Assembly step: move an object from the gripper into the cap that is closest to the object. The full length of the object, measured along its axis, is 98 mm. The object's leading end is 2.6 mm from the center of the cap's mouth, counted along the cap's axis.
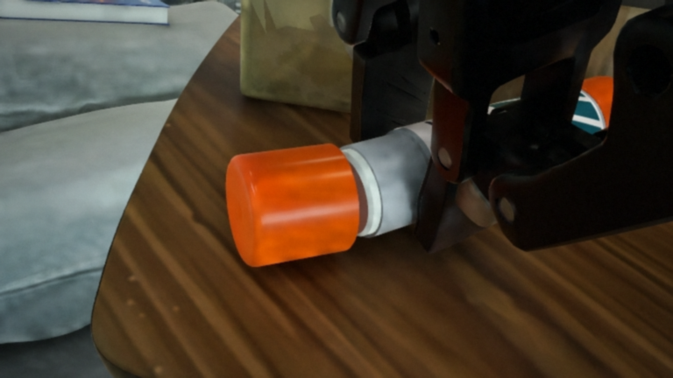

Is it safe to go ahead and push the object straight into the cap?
Not yet. Swing the object's back end 7° toward the bottom of the picture and 4° to the near side, pivoting on its leading end. Then push it straight in.
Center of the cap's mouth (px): (336, 196)
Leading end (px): (345, 195)
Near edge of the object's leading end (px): (366, 191)
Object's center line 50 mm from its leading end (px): (493, 150)
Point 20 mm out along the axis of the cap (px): (405, 185)
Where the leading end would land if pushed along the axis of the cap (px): (336, 196)
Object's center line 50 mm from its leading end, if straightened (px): (505, 169)
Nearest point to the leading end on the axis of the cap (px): (345, 195)
